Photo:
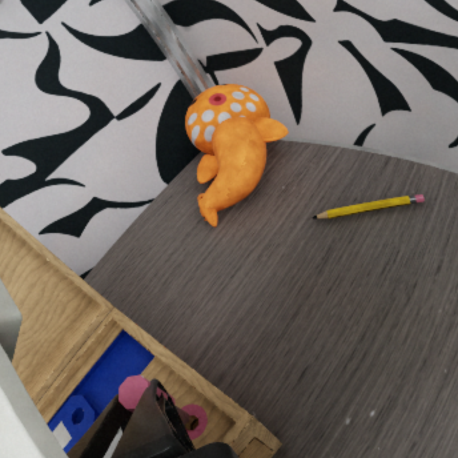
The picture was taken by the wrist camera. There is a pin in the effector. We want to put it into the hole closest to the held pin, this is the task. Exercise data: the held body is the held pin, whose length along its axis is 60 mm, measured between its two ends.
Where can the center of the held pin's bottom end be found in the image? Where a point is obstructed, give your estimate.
(185, 419)
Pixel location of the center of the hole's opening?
(189, 421)
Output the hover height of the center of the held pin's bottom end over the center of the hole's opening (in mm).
1 mm
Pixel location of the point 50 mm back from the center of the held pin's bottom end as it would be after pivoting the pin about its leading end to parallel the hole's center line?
(137, 390)
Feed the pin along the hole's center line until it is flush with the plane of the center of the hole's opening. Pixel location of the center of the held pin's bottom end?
(186, 419)
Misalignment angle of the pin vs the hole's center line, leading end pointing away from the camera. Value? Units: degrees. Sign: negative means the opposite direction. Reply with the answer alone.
6
